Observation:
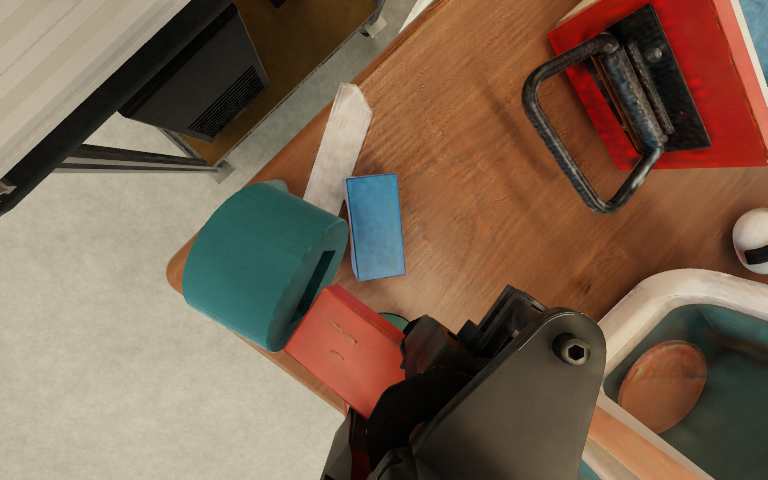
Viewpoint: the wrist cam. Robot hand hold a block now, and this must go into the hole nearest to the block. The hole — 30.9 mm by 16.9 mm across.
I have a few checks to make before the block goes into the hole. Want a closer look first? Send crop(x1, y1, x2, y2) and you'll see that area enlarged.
crop(240, 200, 450, 410)
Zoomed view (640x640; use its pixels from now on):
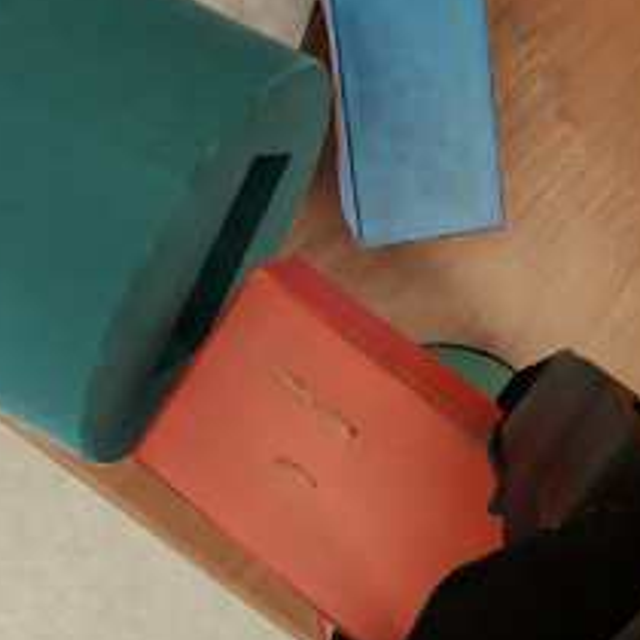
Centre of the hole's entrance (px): (225, 260)
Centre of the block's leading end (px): (215, 349)
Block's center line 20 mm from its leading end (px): (341, 449)
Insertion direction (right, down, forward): [-0.89, -0.43, 0.13]
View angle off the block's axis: 76 deg
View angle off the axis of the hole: 76 deg
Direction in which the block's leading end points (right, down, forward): [-0.81, -0.55, 0.20]
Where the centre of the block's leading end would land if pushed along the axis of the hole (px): (177, 329)
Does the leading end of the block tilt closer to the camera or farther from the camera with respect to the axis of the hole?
Farther
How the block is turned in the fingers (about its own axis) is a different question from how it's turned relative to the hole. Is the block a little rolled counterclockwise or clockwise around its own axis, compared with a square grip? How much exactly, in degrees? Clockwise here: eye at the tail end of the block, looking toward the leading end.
1 deg clockwise
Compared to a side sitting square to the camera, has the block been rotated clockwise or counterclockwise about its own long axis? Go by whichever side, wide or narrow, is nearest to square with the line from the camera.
Counterclockwise
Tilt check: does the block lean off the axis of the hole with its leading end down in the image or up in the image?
Up
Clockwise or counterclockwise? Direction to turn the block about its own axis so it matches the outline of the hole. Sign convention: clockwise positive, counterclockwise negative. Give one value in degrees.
0
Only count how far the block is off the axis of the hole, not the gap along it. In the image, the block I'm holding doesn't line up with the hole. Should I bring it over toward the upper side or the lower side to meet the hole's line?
upper
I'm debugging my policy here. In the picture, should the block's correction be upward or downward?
Upward
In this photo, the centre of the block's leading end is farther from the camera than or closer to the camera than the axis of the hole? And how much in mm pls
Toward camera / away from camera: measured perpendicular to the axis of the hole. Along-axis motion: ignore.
3.5 mm closer
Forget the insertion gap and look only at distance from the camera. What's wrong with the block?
Too close to the camera.
